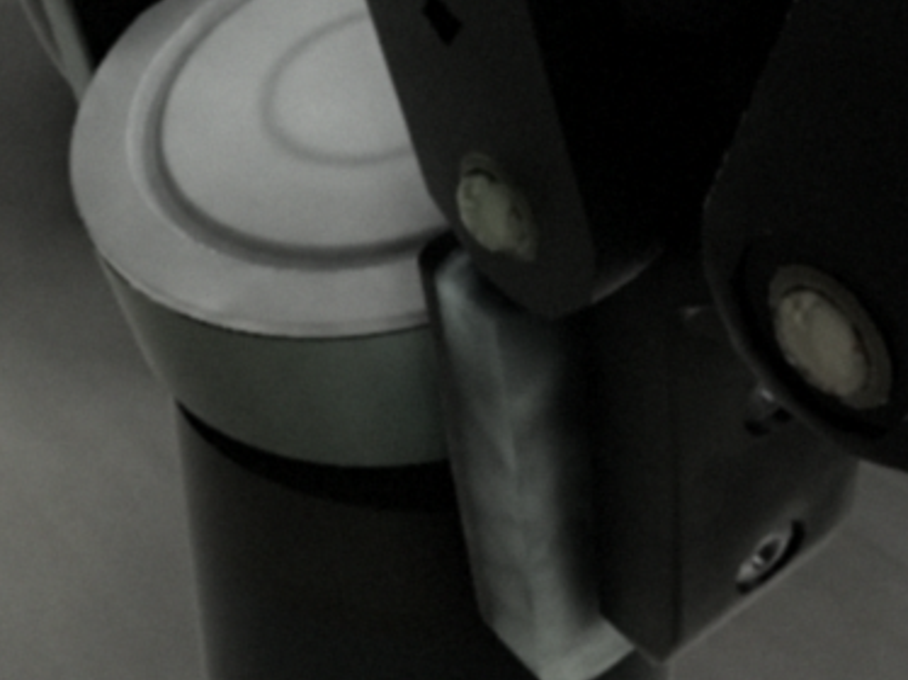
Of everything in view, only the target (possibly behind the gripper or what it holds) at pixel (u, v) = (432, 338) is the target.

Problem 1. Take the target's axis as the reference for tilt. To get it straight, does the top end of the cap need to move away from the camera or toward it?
Away

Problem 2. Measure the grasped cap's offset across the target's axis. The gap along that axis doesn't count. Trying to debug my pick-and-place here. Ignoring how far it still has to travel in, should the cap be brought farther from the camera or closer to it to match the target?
Farther

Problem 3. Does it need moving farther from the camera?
Yes.

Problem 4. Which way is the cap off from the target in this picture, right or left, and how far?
Left, 1.5 mm

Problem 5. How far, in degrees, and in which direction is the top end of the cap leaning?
10° to the left

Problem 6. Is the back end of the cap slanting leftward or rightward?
It slants leftward.

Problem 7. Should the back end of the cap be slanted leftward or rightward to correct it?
It should be slanted rightward.
